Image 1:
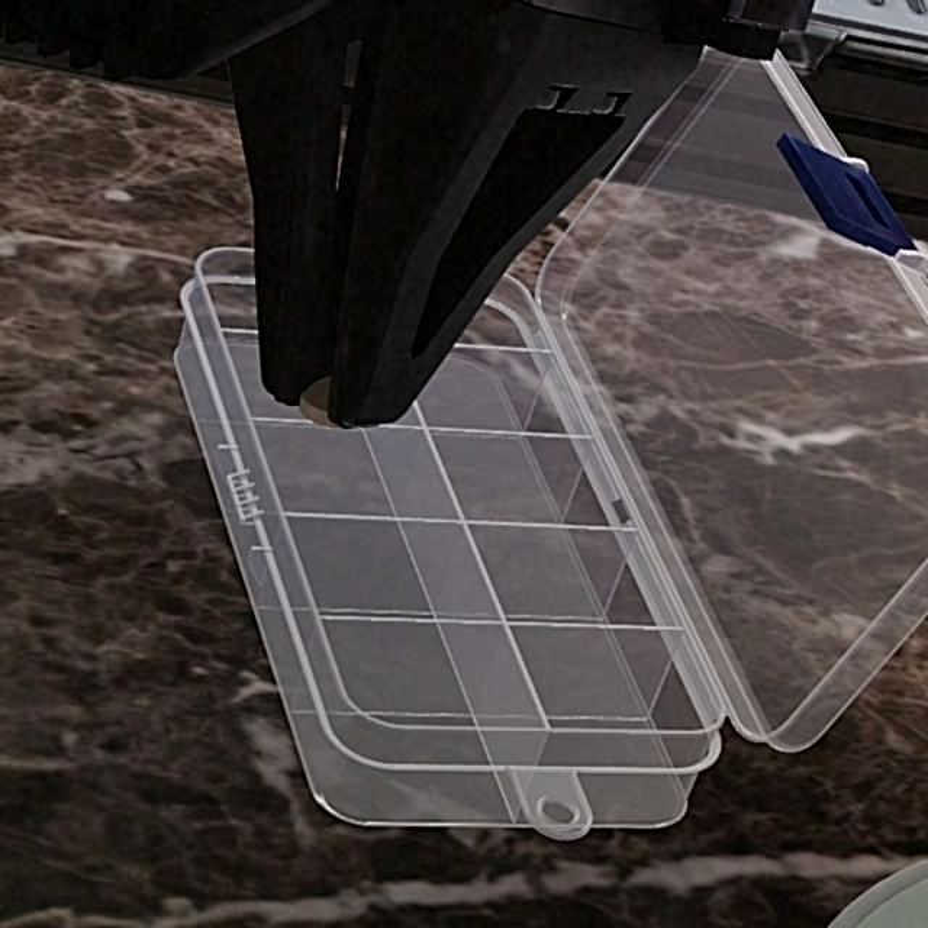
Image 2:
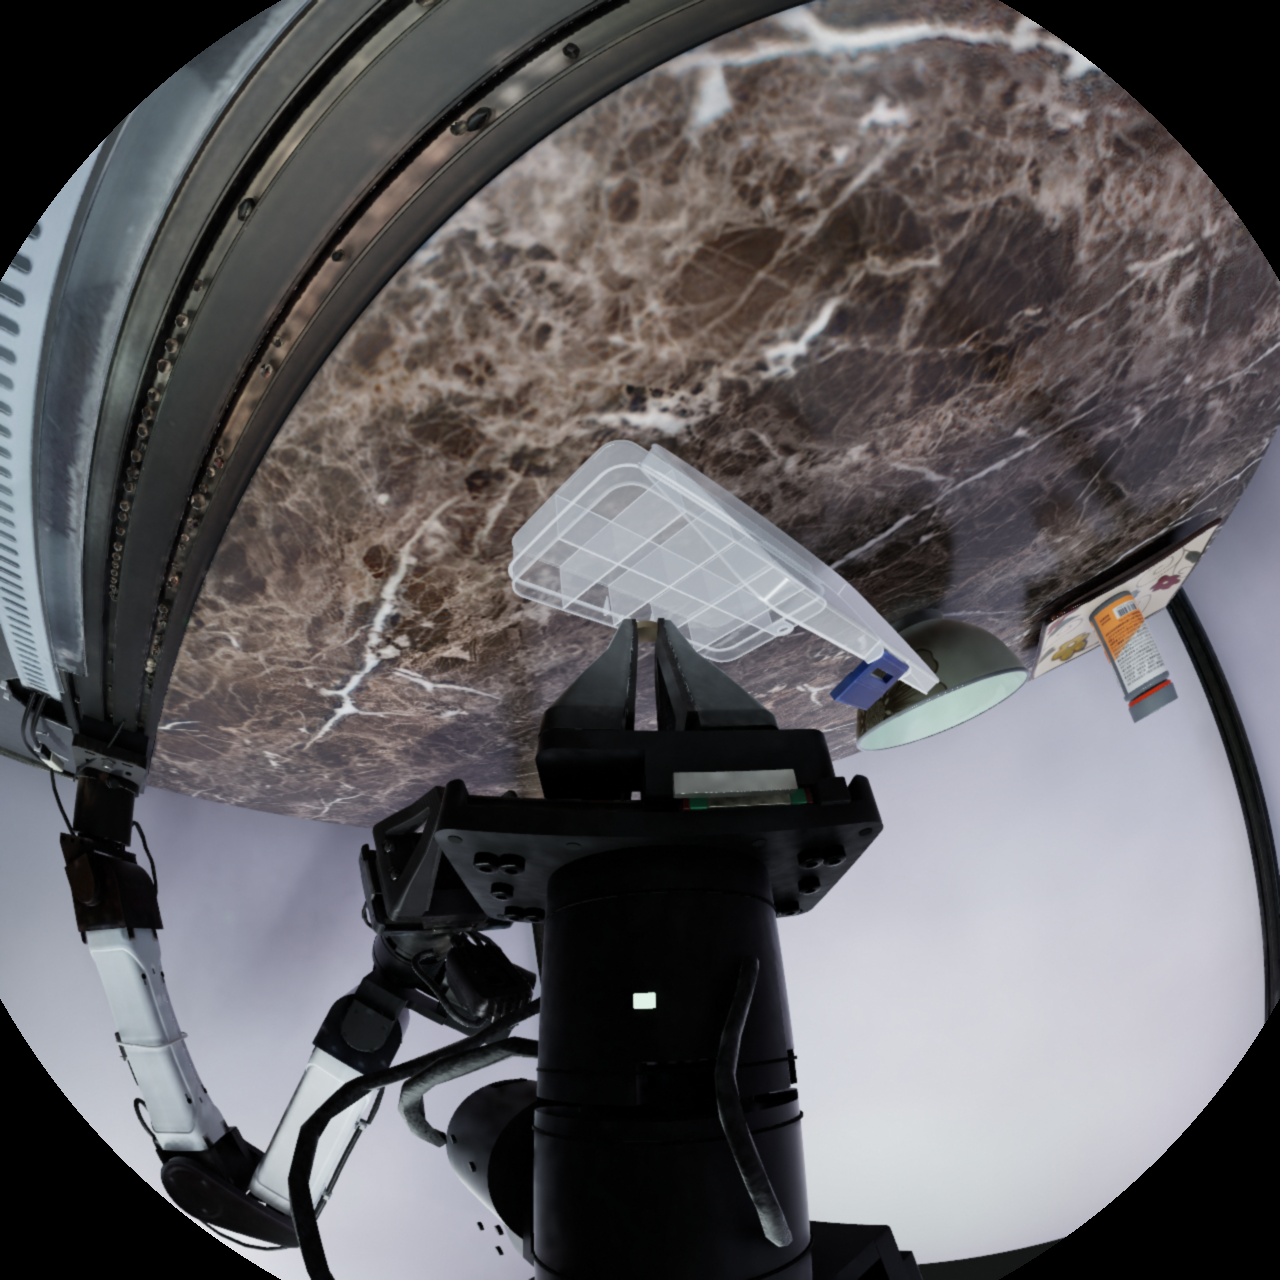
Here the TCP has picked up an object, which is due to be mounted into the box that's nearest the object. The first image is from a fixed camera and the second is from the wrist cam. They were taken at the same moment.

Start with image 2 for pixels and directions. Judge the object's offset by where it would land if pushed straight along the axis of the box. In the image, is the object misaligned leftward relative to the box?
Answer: Yes
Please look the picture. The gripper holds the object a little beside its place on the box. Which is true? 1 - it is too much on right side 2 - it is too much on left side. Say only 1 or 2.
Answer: 2
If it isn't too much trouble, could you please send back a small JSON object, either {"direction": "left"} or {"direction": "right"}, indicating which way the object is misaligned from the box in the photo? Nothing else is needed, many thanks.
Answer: {"direction": "left"}
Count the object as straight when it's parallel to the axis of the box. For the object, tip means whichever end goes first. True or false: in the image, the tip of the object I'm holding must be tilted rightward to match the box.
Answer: False
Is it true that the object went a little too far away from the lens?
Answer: No
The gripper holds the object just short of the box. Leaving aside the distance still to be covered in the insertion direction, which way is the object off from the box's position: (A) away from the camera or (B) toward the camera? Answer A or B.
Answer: B
